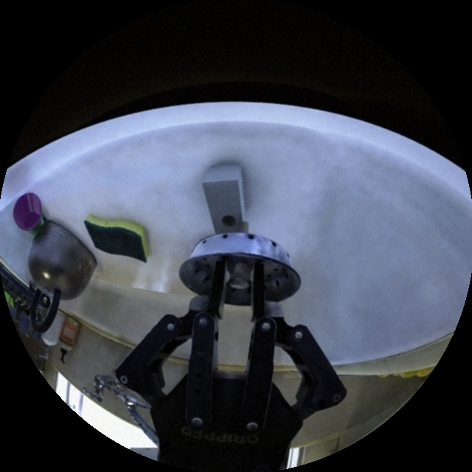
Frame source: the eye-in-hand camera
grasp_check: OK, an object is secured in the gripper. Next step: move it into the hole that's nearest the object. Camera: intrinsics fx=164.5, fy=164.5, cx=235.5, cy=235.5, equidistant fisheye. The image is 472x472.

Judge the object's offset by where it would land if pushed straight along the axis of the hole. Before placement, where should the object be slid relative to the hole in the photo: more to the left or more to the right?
It should be slid more to the left.
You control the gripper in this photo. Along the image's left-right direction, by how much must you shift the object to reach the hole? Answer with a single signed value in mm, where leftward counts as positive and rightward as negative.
+14.6 mm
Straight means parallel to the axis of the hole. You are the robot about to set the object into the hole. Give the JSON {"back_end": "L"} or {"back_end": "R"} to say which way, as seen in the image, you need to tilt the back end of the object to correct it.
{"back_end": "R"}
